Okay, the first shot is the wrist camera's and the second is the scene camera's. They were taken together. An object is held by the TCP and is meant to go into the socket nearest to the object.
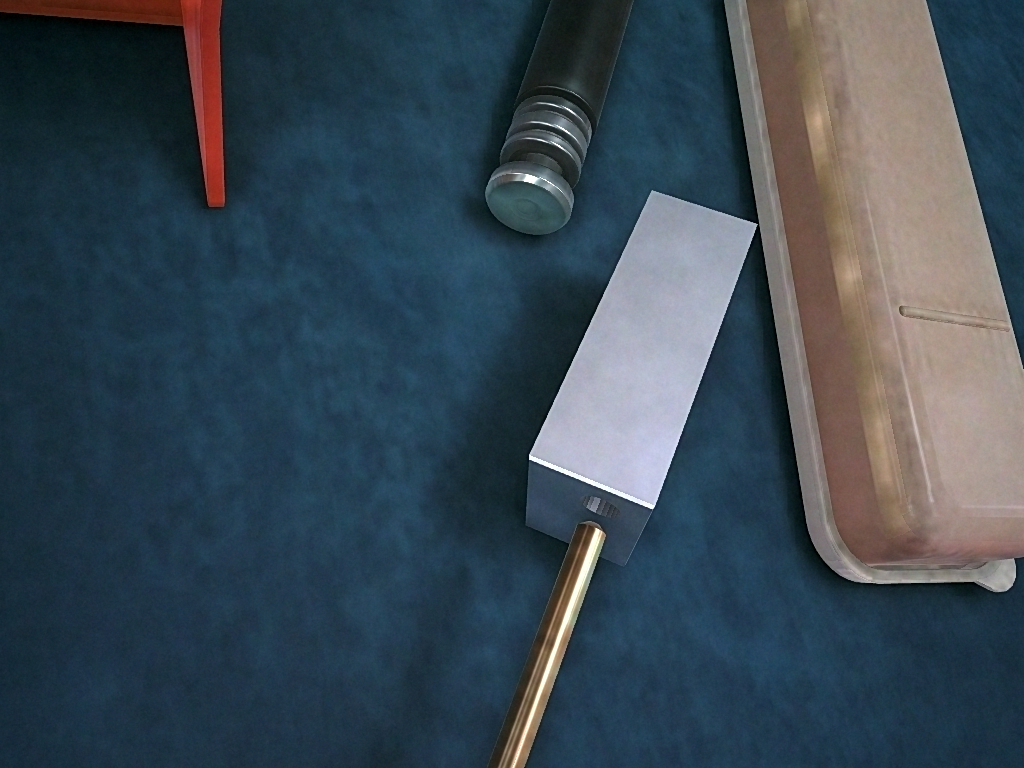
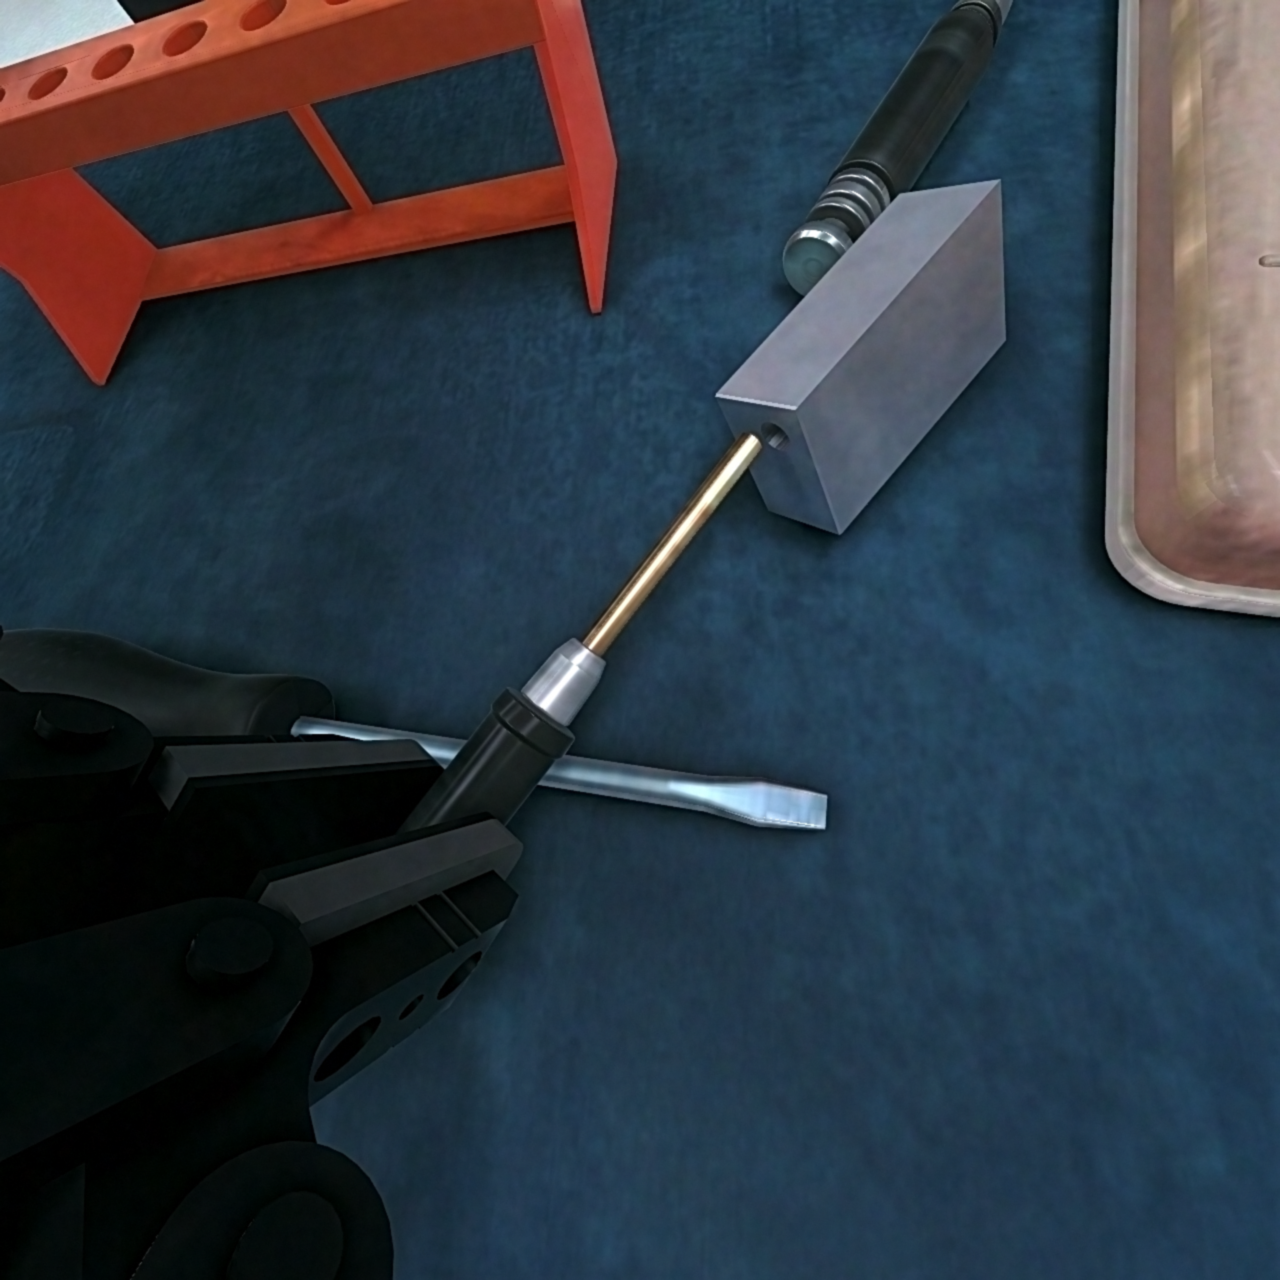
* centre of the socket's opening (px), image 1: (600, 506)
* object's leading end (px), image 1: (593, 523)
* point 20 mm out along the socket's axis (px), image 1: (547, 639)
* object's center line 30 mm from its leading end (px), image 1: (512, 748)
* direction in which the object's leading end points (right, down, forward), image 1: [0.37, -0.84, 0.39]
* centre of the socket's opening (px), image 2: (775, 436)
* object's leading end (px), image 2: (754, 437)
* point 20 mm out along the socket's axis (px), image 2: (699, 522)
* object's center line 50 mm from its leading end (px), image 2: (567, 679)
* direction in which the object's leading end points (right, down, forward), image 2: [0.61, -0.79, 0.09]
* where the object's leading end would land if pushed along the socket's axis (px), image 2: (769, 420)
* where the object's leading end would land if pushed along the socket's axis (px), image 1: (603, 498)

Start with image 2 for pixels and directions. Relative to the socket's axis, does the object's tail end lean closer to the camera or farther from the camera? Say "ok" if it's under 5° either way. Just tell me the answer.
ok

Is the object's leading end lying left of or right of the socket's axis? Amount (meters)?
left, 0.003 m

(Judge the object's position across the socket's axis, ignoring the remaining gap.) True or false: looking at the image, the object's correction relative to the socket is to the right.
True

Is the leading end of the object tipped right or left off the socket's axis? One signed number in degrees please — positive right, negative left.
-3.9

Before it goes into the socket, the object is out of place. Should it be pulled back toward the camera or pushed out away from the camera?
Pushed out

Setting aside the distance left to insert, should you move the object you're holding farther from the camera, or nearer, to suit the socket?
Farther
